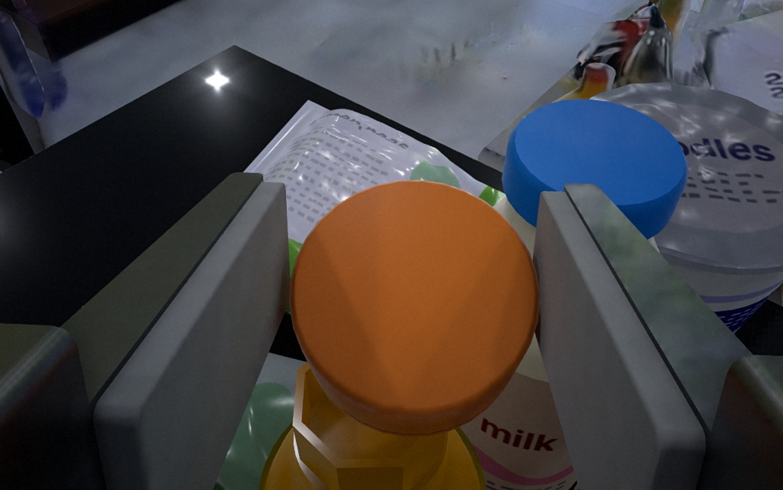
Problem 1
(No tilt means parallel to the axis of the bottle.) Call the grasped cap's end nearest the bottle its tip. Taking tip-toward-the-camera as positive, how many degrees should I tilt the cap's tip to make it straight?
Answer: 19 degrees
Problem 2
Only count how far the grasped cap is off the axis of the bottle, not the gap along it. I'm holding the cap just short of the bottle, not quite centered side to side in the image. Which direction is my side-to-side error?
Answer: Rightward.
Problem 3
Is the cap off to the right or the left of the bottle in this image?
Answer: The right
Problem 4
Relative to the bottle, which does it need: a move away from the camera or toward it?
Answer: toward
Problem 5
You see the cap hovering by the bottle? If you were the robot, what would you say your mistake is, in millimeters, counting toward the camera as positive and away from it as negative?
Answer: -2.0 mm
